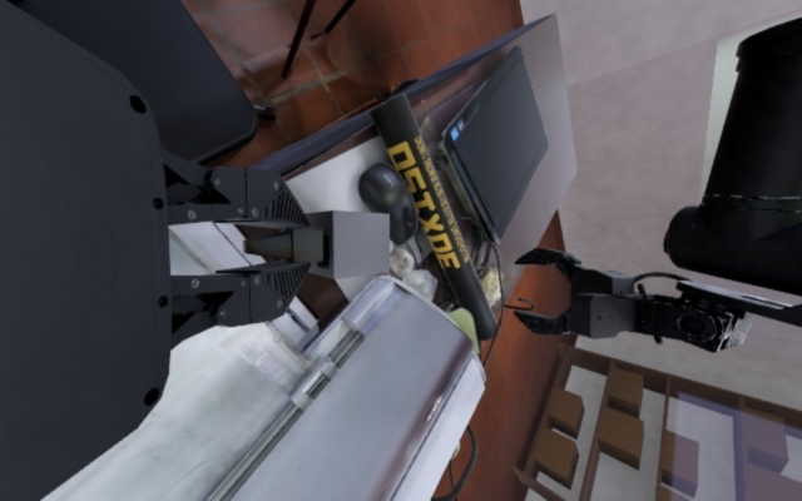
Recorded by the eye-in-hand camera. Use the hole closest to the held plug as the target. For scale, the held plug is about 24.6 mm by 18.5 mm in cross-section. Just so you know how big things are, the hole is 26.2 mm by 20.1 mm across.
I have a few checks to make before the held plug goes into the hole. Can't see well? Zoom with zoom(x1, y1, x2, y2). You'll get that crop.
zoom(200, 170, 350, 320)
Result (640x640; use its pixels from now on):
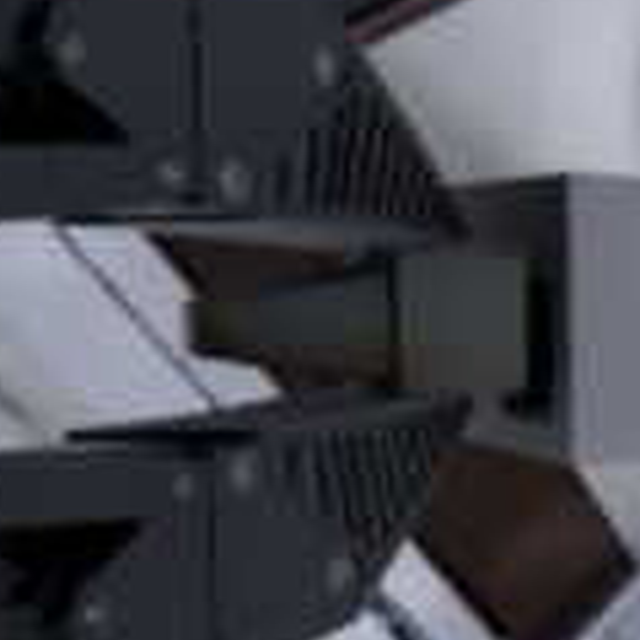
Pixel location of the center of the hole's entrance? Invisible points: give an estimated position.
(525, 349)
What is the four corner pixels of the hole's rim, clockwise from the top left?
(499, 276), (551, 278), (552, 427), (501, 415)
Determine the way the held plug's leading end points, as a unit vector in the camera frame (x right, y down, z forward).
[0.78, -0.05, 0.63]
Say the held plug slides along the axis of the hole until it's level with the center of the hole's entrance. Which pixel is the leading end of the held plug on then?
(533, 315)
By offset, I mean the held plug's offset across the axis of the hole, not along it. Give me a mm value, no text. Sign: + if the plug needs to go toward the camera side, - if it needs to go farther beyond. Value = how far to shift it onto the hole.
-3.8
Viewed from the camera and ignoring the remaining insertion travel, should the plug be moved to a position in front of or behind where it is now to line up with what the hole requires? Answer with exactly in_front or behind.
behind
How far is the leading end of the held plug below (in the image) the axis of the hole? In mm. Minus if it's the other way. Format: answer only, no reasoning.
-6.1
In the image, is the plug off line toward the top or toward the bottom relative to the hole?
Toward the top
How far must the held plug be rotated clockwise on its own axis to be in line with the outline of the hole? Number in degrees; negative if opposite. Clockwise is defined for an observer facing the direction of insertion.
-1.7
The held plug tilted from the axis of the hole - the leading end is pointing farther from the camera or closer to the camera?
Closer
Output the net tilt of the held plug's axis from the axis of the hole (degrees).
4.0
